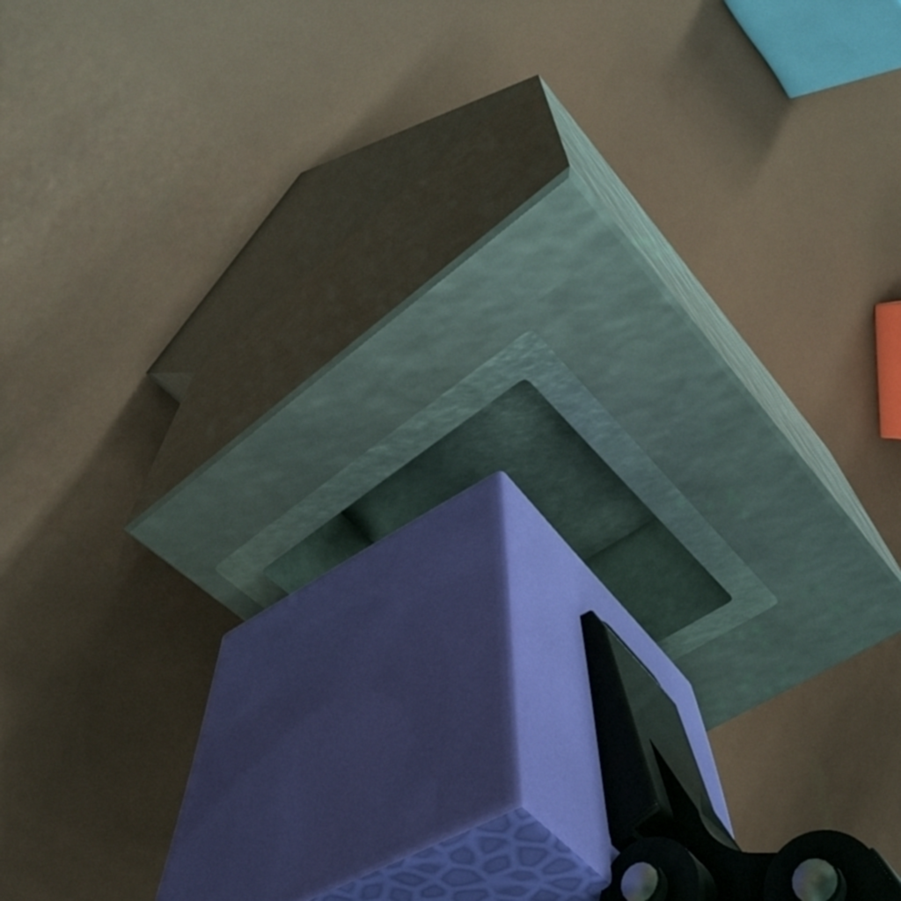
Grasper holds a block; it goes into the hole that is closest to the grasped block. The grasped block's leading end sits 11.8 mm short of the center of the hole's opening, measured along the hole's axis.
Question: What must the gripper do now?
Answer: Twist the block 4° counterclockwise, as seen from its tail end. Move the block 7 mm right and 7 mm towards the camera. Then slide it straight in.
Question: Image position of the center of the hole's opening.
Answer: [499, 585]
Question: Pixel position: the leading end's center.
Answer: [461, 659]
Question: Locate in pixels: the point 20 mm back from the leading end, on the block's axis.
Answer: [462, 750]
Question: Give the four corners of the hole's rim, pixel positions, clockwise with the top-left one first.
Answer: [259, 571], [525, 376], [734, 599], [478, 744]
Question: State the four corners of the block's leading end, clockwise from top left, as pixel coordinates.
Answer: [220, 633], [500, 465], [693, 684], [432, 805]
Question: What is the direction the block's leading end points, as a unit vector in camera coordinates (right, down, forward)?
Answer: [0.00, -0.56, 0.83]
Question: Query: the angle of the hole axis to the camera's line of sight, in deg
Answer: 41
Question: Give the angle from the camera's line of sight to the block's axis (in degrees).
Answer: 47
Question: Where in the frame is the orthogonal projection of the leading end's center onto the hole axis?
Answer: [502, 630]
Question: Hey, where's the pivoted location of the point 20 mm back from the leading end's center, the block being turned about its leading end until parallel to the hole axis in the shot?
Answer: [462, 749]
